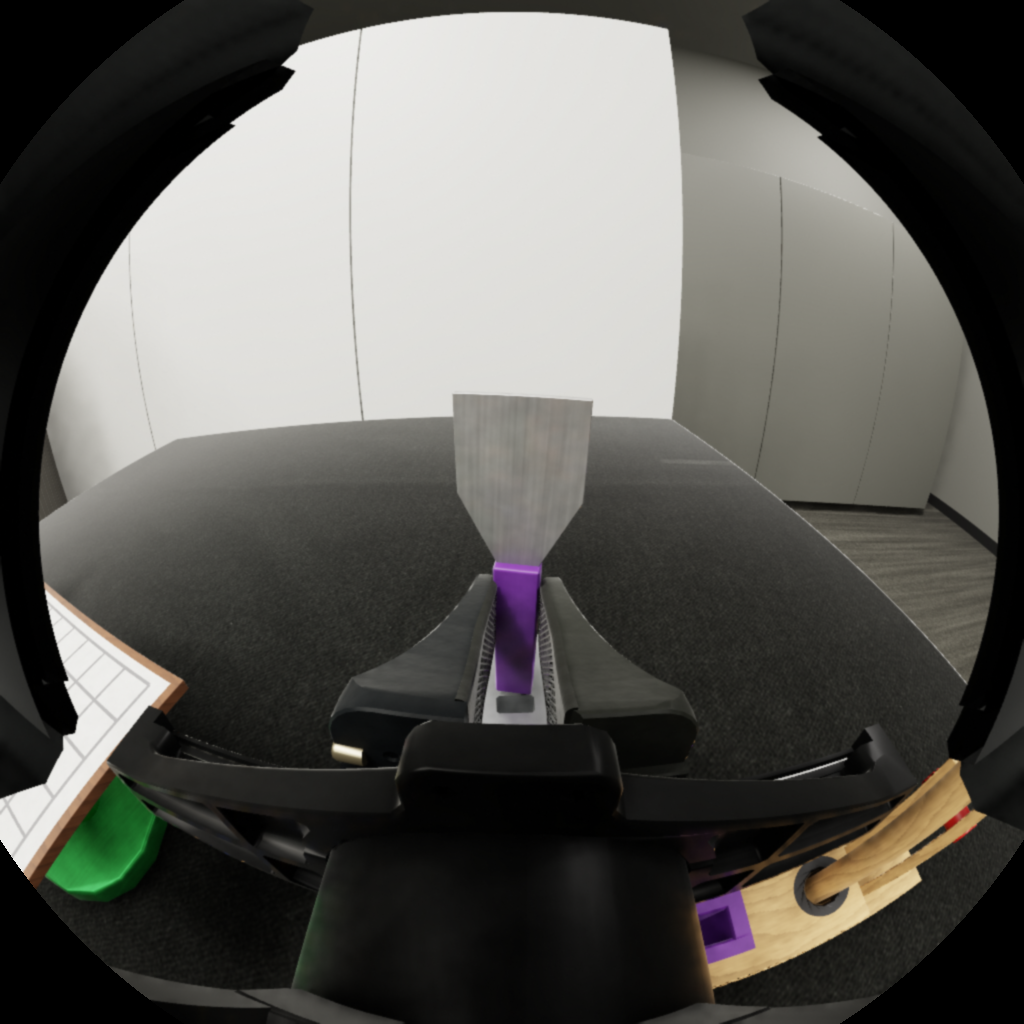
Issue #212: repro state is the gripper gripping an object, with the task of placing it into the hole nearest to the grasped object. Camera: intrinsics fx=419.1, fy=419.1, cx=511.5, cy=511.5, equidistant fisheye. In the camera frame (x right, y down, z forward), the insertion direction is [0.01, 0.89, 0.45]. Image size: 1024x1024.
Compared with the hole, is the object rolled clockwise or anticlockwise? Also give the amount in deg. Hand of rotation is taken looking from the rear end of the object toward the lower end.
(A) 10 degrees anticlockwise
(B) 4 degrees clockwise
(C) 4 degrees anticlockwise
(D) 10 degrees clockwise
D

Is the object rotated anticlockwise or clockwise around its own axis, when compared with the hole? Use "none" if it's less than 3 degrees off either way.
Clockwise

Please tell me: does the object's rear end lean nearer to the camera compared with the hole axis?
Yes

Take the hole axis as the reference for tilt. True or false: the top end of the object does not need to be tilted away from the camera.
False

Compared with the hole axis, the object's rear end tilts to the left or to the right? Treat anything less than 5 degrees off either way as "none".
none

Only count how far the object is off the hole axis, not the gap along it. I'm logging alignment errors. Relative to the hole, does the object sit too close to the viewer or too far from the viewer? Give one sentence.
It sits too far from the viewer.

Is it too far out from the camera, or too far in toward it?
Too far out from the camera, 8 mm.

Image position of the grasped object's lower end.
(514, 685)

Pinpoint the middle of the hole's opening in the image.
(515, 704)

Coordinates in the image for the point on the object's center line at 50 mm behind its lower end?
(517, 592)

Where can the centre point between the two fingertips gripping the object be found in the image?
(516, 594)

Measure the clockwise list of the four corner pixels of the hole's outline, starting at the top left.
(496, 695), (533, 695), (535, 712), (496, 713)

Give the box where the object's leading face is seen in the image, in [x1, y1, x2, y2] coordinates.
[495, 675, 533, 696]

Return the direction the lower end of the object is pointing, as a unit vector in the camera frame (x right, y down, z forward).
[-0.01, 0.86, 0.51]

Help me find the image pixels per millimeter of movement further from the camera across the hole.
2.0

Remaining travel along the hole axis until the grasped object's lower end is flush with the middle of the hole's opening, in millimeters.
2 mm

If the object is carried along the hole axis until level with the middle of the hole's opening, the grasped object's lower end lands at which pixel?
(514, 689)

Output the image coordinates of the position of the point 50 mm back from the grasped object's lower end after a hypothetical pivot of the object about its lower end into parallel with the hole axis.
(514, 585)
